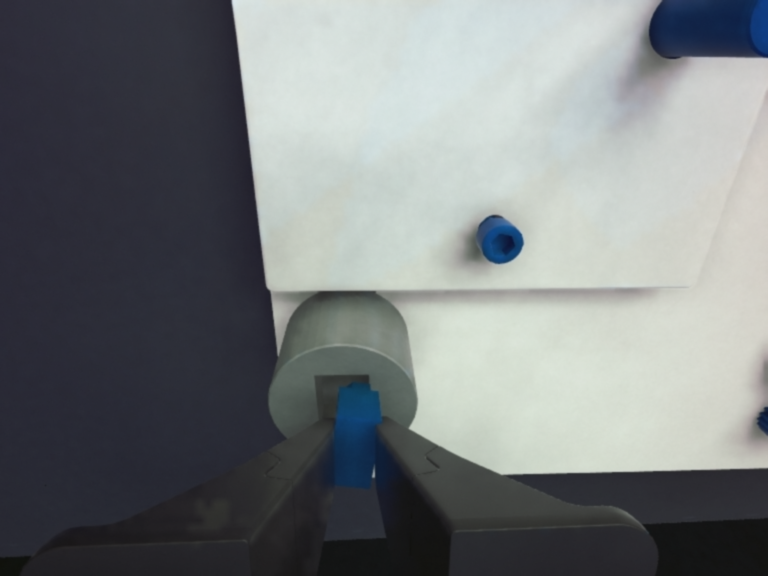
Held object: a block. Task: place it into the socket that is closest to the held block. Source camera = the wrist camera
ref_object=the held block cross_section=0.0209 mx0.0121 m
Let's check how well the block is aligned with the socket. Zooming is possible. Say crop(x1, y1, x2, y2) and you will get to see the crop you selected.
crop(230, 320, 450, 540)
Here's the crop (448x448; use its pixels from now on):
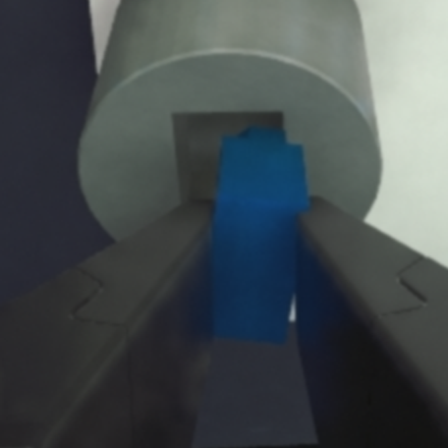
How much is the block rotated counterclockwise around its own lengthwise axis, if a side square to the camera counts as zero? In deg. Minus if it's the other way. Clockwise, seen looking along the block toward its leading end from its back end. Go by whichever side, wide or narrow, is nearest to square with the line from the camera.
-9
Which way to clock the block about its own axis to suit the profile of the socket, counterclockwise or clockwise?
Counterclockwise
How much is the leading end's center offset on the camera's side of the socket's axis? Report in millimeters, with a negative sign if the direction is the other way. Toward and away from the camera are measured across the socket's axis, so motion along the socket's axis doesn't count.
2.7
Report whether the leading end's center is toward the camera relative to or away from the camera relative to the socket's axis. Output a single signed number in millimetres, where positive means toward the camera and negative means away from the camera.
2.7
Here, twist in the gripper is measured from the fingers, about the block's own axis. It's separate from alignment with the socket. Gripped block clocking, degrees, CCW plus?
-9°
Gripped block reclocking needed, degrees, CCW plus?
+9°
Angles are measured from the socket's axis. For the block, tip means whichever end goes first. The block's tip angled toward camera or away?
away
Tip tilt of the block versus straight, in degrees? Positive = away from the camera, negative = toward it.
+15°
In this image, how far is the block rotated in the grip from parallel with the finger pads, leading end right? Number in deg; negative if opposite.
0
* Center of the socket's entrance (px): (230, 175)
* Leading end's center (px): (253, 175)
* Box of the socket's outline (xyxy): [171, 110, 285, 235]
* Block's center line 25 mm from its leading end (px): (253, 265)
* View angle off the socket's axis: 43 deg
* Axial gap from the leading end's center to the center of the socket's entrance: 2.7 mm
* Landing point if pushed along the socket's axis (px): (253, 163)
